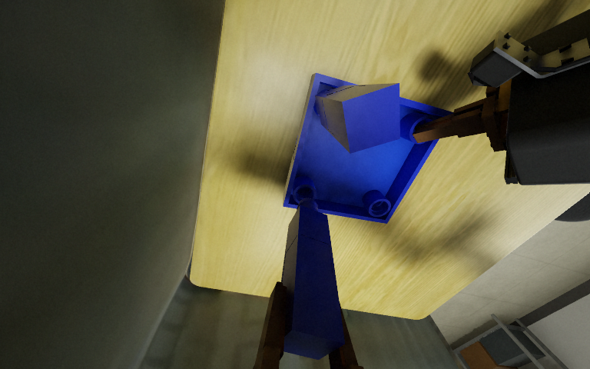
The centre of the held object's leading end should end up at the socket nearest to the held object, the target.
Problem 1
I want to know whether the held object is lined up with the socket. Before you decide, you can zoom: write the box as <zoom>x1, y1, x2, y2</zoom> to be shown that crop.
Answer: <zoom>250, 160, 390, 300</zoom>
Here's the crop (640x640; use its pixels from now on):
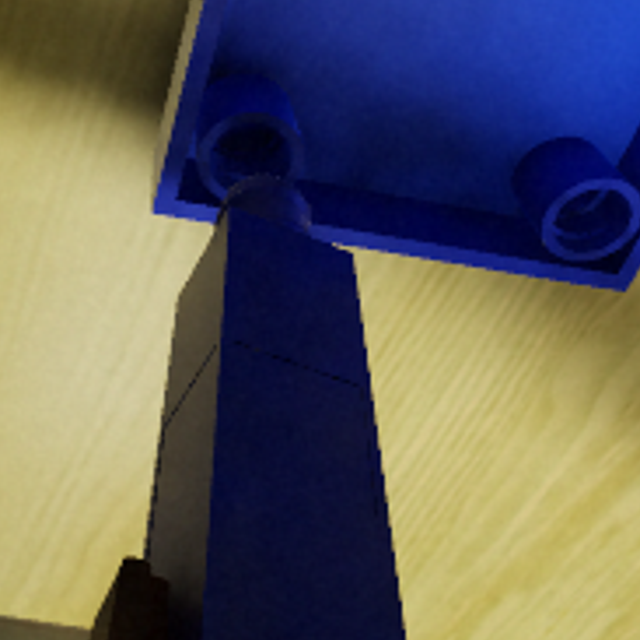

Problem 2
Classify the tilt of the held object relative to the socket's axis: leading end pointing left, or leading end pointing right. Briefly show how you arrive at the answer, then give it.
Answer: Leading end at [263, 207]
50 mm back along its center line: [262, 365]
If it were straight, that would be at [291, 357]
The difference has a component of 29.9 px left
At about 5.13 px/mm, that's 29.9 / 5.13 = 5.8 mm
Its tail end leans asin(5.8 / 50) = 7° that way, so its leading end points right
Answer: right

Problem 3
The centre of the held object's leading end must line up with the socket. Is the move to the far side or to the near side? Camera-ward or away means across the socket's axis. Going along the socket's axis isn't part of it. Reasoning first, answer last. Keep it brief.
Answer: Leading end at [263, 207], socket at [250, 160]
Gap along the axis ≈ 34.8 mm
Pushed straight in, it lands at [250, 136]
Its miss has a component of 23.6 px to the near side
Scale that way ≈ 2.96 px/mm
Offset = 23.6 / 2.96 = 8.0 mm
Answer: far side

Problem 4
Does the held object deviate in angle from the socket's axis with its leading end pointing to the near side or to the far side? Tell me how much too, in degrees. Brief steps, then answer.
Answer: If it were straight, the held object would be seen about 36° from end-on
It's seen about 38° from end-on
Its tail end leans 38 - 36 = 2° to the far side, so its leading end points to the near side
Answer: near side, 2 degrees
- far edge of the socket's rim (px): [256, 194]
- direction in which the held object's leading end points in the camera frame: [0.06, -0.52, 0.85]
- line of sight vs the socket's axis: 32 degrees
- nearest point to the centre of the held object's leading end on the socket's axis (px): [263, 233]
